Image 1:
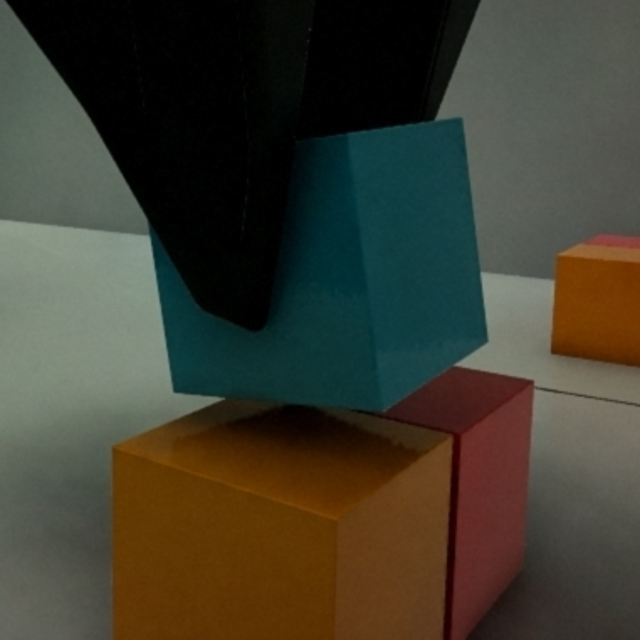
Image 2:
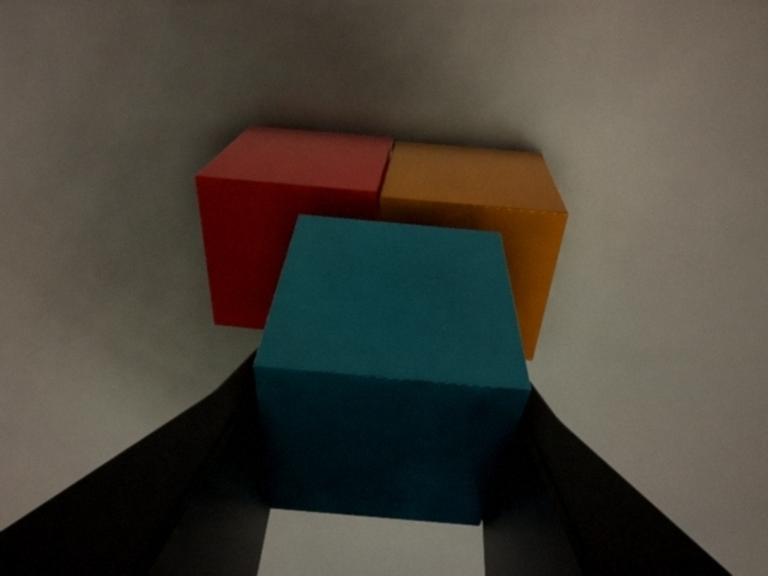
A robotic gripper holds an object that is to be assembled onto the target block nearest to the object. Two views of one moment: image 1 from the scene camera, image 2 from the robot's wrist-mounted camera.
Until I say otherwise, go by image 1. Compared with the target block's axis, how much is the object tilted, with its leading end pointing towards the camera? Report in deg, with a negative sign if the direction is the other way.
1

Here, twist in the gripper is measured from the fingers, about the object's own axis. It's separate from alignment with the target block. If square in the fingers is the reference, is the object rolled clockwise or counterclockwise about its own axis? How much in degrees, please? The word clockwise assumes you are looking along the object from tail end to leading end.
clockwise, 2°

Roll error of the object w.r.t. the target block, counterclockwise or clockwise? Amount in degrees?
clockwise, 2°

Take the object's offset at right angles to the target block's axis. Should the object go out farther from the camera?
No

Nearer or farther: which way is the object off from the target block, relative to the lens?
Farther

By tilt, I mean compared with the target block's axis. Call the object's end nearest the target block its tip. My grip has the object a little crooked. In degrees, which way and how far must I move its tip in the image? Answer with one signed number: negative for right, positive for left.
9°

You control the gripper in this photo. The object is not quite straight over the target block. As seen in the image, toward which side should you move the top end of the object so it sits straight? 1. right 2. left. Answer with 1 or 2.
1

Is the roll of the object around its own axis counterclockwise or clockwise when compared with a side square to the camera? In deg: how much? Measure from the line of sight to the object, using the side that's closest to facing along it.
clockwise, 32°

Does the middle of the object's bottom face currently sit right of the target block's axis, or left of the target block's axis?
right

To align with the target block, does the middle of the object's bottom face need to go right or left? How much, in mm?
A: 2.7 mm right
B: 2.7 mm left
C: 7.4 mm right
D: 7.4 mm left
D

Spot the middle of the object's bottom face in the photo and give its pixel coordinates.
(332, 368)

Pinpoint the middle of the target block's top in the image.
(285, 439)

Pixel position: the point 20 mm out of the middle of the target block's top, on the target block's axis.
(288, 318)

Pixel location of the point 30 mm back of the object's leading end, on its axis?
(309, 197)

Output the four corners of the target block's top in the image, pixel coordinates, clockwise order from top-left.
(108, 445), (251, 386), (455, 434), (337, 519)

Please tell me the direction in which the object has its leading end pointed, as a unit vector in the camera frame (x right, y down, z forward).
[0.15, 0.99, 0.08]

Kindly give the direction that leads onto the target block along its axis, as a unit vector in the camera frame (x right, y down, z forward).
[0.00, 0.99, 0.13]

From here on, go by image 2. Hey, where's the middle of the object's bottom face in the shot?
(391, 298)

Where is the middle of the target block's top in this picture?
(461, 285)

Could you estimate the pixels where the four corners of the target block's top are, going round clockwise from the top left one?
(379, 195), (570, 212), (533, 362), (371, 345)

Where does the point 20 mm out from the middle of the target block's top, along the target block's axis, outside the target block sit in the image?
(463, 336)

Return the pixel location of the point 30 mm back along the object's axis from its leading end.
(385, 409)

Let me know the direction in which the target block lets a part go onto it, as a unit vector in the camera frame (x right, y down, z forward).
[0.10, -0.52, 0.85]

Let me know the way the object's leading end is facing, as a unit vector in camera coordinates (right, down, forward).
[0.05, -0.64, 0.77]

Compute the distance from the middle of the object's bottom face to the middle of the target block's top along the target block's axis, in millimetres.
8.4 mm

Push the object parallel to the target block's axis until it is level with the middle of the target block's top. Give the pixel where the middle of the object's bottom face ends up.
(394, 279)

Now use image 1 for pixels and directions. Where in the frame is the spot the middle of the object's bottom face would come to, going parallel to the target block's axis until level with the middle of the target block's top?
(331, 414)

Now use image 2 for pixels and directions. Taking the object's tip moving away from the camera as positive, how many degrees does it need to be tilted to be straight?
8°

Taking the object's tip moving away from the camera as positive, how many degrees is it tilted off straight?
-8°
